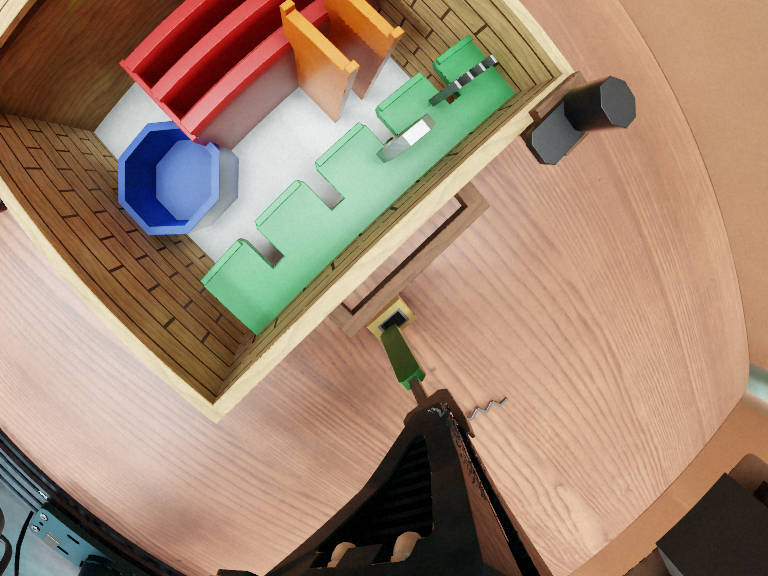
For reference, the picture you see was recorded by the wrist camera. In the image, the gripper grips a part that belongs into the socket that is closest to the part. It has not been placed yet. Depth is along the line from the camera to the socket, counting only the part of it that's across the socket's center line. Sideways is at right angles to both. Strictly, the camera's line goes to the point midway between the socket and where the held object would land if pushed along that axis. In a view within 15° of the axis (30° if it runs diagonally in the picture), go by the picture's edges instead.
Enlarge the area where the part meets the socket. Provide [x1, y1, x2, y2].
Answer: [340, 280, 440, 380]
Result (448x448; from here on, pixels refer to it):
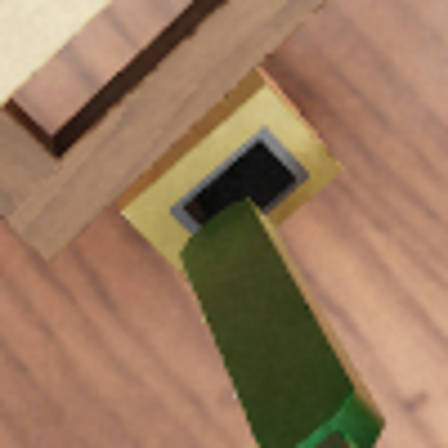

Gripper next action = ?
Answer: Shift the part 5 mm right and 2 mm closer to the camera. Then push it straight in.

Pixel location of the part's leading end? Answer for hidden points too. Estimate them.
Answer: [223, 235]

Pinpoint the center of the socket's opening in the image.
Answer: [239, 193]

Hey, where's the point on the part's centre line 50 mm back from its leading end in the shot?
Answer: [305, 400]

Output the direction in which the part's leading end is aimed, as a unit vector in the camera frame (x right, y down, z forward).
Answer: [-0.16, -0.24, 0.96]

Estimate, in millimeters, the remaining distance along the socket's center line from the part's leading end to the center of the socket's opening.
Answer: 6 mm

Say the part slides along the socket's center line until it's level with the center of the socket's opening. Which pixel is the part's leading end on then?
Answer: [215, 220]

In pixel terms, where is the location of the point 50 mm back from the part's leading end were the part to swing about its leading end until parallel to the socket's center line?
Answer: [312, 401]

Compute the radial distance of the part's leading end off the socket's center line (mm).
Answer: 5 mm
